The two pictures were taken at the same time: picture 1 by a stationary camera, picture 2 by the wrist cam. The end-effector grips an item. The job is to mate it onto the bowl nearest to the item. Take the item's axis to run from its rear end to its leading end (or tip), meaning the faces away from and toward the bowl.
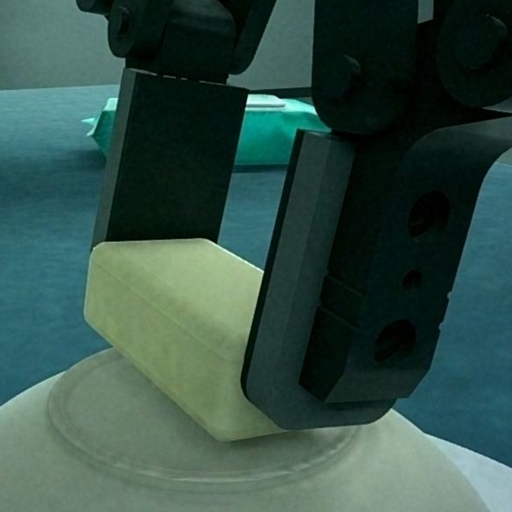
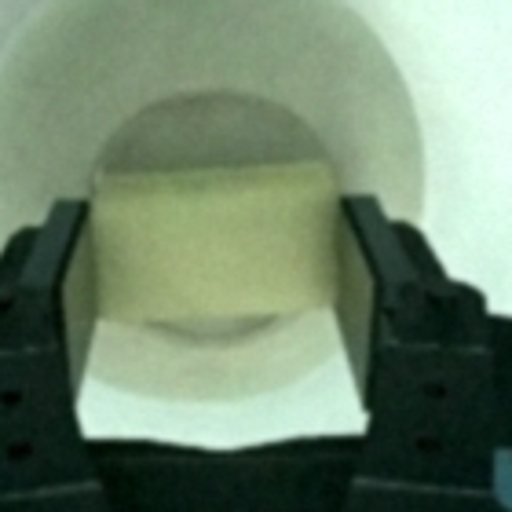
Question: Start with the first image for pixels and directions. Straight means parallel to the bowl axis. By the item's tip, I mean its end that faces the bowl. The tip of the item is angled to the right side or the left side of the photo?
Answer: It is angled to the left side.
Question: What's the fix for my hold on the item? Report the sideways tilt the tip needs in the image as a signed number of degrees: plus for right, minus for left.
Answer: 7°
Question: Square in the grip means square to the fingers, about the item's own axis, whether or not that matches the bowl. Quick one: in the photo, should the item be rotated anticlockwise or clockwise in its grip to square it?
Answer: It should be rotated clockwise in its grip.
